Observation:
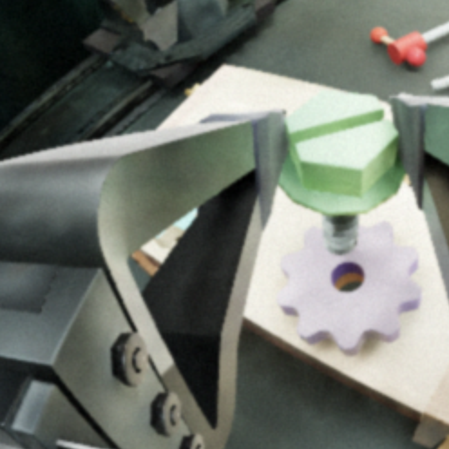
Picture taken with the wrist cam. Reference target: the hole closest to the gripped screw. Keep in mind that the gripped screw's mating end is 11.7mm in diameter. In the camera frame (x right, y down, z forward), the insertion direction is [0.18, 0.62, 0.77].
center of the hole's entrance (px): (347, 276)
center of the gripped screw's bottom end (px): (339, 242)
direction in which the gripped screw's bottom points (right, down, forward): [0.04, 0.58, 0.82]
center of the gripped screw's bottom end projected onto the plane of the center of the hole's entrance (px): (342, 255)
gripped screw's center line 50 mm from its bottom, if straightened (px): (310, 140)
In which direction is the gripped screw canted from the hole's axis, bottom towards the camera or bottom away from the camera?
away
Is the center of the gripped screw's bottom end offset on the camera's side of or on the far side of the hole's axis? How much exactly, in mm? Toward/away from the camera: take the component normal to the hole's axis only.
far side, 9 mm
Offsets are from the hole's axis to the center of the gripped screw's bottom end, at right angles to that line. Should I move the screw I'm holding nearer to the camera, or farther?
I should move it nearer.
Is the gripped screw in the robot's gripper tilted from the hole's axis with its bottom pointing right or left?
left
